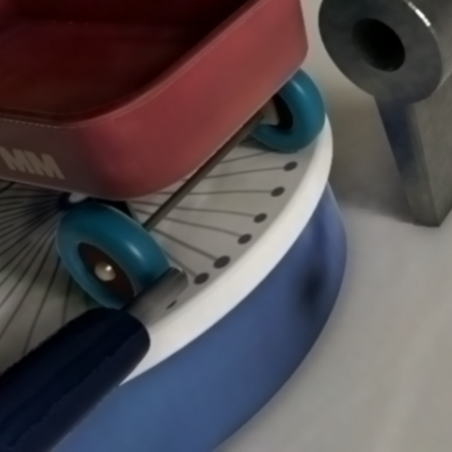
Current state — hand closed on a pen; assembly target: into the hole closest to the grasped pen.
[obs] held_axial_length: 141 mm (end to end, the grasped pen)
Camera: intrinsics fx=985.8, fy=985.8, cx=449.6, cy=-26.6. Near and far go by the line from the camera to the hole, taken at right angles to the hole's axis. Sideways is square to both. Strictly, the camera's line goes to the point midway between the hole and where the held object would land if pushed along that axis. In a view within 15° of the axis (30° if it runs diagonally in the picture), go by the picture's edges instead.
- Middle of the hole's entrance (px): (378, 45)
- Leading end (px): (182, 274)
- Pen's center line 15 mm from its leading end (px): (103, 343)
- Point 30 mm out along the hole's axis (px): (285, 143)
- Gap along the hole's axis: 59 mm
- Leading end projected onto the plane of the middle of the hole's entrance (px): (391, 47)

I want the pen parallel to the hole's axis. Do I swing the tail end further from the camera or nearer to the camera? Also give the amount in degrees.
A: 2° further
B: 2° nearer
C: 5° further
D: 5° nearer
C

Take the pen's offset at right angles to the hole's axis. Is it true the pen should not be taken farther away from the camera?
No

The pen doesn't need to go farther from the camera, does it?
Yes, it does.
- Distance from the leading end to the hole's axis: 3 mm
